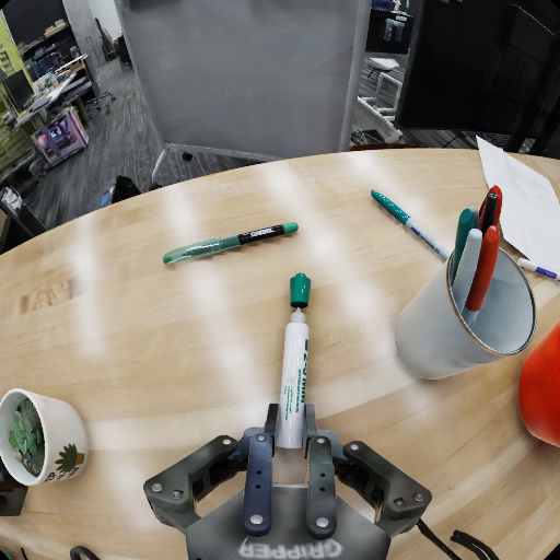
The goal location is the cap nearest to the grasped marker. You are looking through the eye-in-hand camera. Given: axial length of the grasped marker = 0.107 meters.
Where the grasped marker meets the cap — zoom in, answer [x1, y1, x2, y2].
[260, 270, 370, 380]
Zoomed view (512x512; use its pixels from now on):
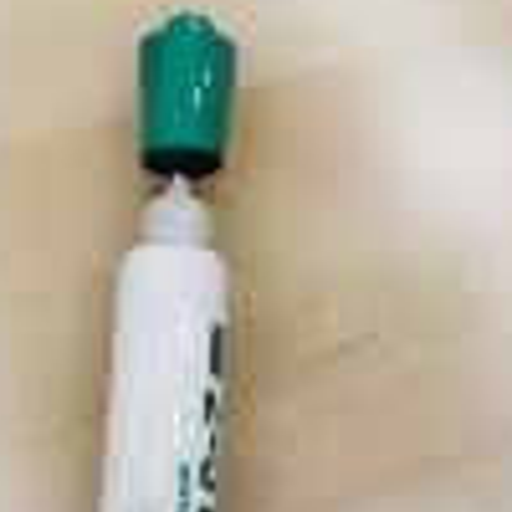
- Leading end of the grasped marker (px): (179, 175)
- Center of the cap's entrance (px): (182, 163)
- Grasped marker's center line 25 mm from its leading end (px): (171, 317)
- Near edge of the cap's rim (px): (183, 147)
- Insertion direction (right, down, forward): [0.08, -0.88, 0.46]
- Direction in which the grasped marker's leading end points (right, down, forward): [0.08, -0.88, 0.47]
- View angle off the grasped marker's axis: 68°
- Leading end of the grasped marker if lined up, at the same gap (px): (181, 177)
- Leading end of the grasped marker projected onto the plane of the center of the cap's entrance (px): (180, 160)
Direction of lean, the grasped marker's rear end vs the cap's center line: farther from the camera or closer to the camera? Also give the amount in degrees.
0°
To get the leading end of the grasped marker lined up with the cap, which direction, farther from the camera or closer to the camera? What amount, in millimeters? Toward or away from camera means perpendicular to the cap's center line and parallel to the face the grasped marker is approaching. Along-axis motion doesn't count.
Unclear from this view: probably between 4 mm closer and 6 mm farther. A closer look or another angle would help.
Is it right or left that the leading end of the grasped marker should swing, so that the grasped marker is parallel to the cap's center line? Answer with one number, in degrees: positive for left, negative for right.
0
